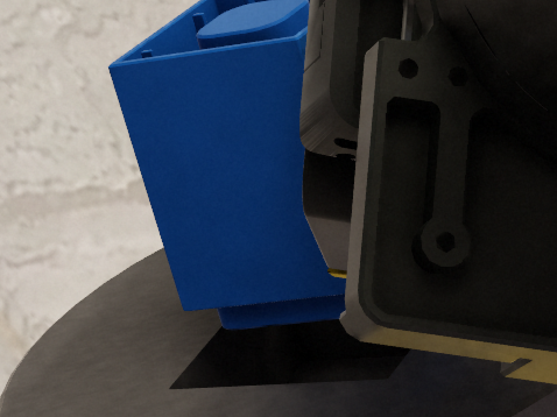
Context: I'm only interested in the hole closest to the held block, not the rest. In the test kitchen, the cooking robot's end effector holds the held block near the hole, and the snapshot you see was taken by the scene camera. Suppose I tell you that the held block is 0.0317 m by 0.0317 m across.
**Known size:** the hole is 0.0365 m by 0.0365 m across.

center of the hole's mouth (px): [327, 320]
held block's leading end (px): [332, 289]
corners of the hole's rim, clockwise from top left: [272, 266], [485, 253], [387, 379], [167, 389]
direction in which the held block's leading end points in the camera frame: [0.26, 0.91, 0.32]
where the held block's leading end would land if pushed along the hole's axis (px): [339, 311]
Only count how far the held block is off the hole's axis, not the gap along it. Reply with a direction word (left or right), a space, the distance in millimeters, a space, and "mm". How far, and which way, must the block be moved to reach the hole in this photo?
left 2.1 mm
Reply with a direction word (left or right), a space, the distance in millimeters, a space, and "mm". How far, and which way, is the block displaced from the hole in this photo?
right 2.1 mm
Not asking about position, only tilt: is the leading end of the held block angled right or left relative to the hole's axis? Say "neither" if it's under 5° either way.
neither
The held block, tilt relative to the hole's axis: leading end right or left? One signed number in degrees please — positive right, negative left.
-2
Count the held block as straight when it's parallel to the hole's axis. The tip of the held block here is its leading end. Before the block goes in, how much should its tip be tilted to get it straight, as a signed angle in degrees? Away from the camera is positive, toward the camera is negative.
+7°
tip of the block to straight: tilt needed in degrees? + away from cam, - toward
+7°
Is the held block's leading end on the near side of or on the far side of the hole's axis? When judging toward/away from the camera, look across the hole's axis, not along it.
far side
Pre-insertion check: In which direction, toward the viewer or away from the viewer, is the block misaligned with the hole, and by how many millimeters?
Away from the viewer, 1.9 mm
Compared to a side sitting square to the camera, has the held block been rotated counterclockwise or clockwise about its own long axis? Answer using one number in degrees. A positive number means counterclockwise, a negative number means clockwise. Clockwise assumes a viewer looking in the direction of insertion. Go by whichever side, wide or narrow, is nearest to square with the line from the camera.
-31
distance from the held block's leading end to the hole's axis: 2.8 mm
